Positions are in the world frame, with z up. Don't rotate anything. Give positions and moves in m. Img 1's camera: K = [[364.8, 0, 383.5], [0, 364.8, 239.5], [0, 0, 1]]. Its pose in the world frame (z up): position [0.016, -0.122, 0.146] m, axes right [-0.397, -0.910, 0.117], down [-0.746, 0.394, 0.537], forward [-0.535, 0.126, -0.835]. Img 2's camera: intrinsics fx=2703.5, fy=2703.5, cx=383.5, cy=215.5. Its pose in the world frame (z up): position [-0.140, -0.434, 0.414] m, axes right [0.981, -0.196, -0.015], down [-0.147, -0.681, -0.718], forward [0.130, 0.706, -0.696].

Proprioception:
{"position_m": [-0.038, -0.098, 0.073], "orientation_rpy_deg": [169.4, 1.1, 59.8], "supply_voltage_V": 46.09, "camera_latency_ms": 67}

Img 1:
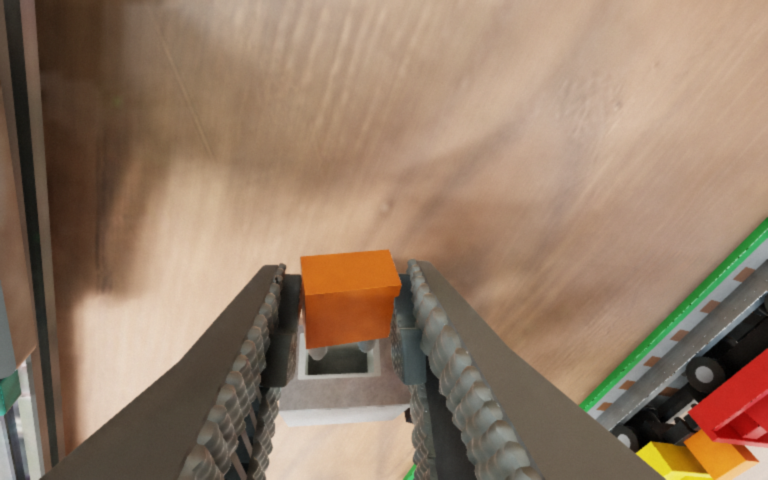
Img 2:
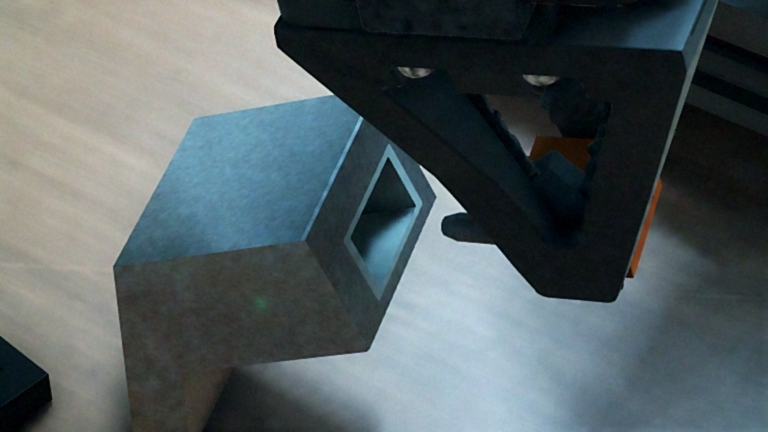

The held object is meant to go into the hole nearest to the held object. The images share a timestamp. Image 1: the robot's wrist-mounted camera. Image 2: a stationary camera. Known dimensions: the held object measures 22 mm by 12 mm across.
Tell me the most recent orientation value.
[169.4, 1.1, 59.8]
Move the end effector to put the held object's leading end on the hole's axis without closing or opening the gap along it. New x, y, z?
[-0.037, -0.099, 0.070]
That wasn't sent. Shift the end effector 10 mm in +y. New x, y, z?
[-0.038, -0.088, 0.073]
